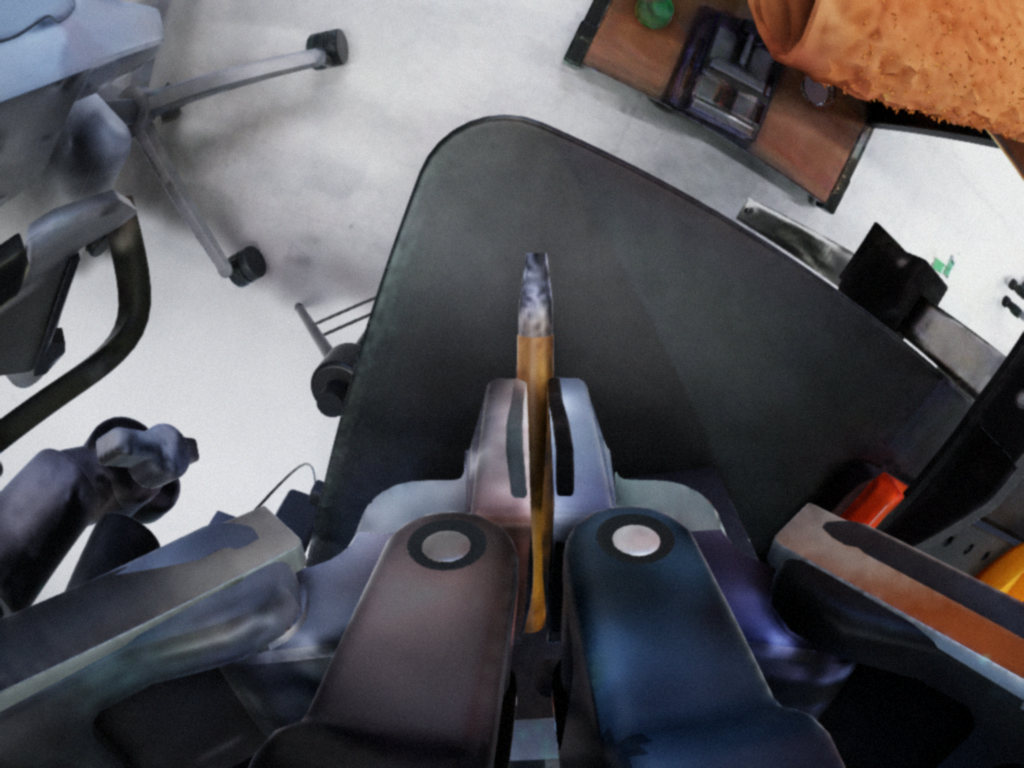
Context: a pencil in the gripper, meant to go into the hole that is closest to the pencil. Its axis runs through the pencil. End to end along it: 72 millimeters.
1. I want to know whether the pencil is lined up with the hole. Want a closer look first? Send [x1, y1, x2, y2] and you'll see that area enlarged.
[410, 470, 670, 730]
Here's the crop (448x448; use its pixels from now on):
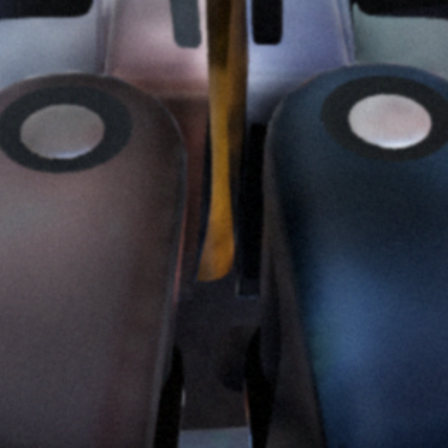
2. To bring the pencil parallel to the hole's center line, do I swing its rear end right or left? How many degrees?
Left, 9°
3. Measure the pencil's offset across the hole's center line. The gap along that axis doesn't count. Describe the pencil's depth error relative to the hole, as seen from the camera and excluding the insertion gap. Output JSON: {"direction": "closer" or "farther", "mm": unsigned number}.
{"direction": "farther", "mm": 8}
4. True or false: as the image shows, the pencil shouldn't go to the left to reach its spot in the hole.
True
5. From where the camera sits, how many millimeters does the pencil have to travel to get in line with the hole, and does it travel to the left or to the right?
3 mm, to the right
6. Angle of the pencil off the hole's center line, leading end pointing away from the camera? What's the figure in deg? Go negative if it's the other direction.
-12
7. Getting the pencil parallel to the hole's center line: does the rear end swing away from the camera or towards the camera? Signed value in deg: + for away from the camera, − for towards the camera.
-12
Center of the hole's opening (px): (251, 357)
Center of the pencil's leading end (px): (206, 268)
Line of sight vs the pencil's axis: 48°
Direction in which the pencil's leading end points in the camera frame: [0.00, 0.97, 0.26]
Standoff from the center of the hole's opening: 9 mm
